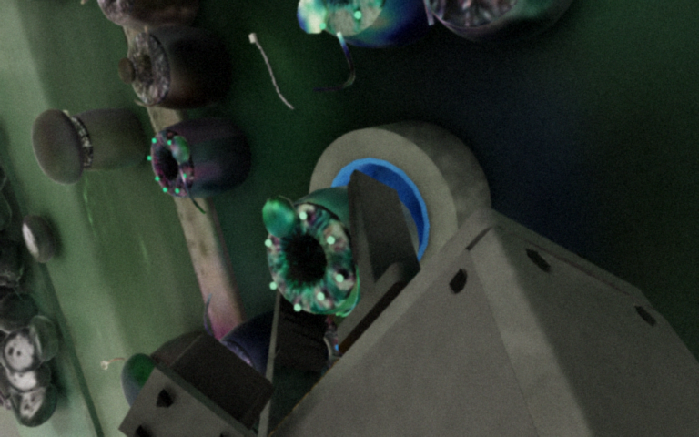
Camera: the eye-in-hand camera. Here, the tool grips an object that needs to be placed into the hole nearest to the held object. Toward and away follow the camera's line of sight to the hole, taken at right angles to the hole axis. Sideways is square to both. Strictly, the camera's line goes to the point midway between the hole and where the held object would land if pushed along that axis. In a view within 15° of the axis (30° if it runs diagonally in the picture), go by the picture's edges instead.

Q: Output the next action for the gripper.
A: Tilt the object's tail end 5.0° down in the image and 6.1° away from the camera, pivoting on its leading end. Shift the object 8 mm up in the image and 2 mm away from the camera. Then guide it straight in.
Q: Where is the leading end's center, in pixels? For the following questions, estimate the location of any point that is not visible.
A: x=372, y=238
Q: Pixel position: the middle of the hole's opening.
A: x=374, y=219
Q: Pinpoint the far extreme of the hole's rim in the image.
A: x=337, y=236
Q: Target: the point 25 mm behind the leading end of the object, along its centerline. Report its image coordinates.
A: x=340, y=248
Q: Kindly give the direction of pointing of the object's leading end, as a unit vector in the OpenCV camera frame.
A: [0.57, -0.13, 0.81]
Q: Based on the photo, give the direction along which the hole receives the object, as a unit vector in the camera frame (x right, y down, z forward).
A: [0.61, -0.25, 0.75]
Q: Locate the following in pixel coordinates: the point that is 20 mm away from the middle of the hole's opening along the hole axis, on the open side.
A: x=348, y=230
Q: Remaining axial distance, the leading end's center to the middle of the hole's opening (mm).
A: 10 mm
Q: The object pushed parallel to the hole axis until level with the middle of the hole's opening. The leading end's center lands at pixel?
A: x=383, y=233
